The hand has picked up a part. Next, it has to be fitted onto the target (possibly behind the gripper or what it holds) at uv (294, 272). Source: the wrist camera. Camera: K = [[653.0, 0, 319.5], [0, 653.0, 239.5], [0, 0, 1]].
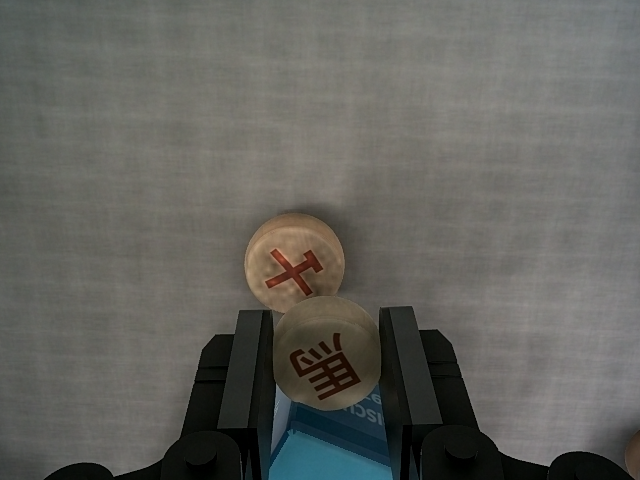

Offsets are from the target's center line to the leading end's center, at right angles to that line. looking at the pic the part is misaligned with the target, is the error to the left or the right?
to the right
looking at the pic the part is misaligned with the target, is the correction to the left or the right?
to the left
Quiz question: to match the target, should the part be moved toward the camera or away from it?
Toward it
